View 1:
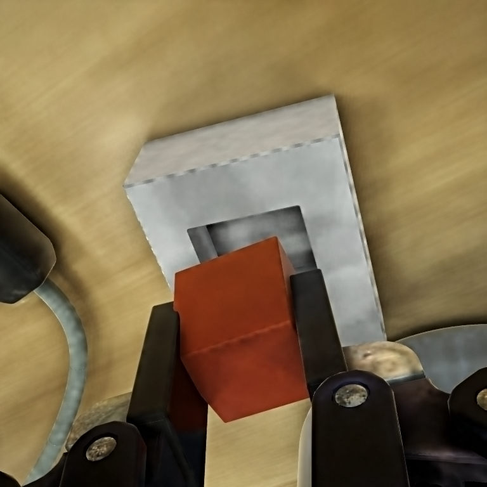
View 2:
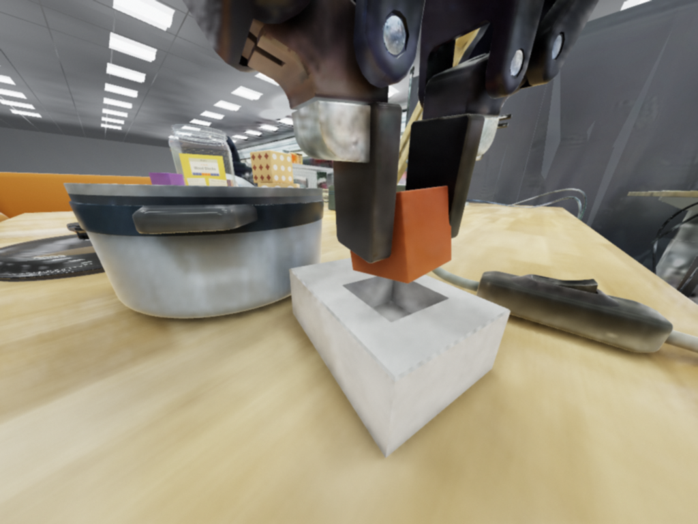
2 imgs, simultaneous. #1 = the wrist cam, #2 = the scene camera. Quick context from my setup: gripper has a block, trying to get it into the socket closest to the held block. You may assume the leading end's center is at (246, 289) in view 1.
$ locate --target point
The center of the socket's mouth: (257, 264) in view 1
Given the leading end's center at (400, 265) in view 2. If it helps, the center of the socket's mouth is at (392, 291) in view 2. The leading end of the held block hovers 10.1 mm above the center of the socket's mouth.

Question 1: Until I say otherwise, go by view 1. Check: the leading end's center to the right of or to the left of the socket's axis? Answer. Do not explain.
left
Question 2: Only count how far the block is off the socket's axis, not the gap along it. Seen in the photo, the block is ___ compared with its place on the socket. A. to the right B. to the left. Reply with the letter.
B
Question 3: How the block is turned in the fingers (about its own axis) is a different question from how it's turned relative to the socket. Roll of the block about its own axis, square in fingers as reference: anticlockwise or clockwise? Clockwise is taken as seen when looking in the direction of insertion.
anticlockwise
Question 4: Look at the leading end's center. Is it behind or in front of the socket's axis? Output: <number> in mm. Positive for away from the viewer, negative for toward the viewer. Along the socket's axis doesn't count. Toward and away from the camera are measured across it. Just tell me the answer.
0.3
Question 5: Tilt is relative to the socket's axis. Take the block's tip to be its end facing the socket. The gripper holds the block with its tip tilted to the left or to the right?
The tip is tilted to the left.
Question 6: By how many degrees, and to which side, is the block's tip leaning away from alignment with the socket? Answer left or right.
8.4 degrees, left
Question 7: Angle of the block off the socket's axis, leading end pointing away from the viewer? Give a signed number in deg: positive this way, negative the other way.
-5.6
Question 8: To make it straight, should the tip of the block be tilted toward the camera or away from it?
The tip should be tilted 5.6° away from the camera.
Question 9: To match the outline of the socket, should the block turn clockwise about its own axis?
yes
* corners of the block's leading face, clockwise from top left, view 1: (173, 272), (276, 234), (313, 305), (220, 336)
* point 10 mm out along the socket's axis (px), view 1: (255, 288)
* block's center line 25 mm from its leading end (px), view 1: (254, 375)
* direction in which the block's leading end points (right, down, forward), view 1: [-0.06, -0.65, 0.76]
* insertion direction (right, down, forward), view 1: [0.08, -0.56, 0.82]
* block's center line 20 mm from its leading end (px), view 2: (395, 210)
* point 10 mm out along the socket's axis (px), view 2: (395, 266)
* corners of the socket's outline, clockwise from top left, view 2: (341, 285), (394, 272), (449, 298), (390, 322)
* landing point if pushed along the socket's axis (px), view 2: (397, 290)
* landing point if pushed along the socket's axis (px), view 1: (249, 264)
